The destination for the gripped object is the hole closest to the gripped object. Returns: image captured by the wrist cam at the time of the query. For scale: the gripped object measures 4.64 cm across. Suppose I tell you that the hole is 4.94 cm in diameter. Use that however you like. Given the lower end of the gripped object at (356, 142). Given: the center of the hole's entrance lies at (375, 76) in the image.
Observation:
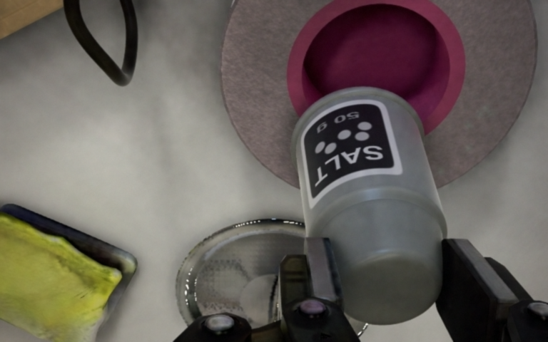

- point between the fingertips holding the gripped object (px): (380, 269)
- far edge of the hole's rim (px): (386, 139)
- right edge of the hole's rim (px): (449, 60)
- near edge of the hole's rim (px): (362, 5)
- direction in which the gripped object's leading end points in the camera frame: [-0.01, -0.59, 0.81]
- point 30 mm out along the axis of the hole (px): (385, 117)
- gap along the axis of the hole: 3 mm
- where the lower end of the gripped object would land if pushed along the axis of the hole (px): (355, 137)
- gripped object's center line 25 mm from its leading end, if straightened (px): (362, 181)
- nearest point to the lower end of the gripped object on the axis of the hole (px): (376, 80)
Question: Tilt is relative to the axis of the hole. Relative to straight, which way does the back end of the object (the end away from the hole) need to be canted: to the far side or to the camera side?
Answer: Camera side
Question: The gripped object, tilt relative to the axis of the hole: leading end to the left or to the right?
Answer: left
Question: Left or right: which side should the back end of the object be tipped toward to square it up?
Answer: Left
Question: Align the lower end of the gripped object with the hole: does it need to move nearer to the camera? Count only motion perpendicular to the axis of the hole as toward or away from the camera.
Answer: yes
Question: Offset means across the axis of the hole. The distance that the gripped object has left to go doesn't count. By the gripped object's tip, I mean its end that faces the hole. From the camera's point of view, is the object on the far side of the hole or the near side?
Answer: The far side
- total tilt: 5°
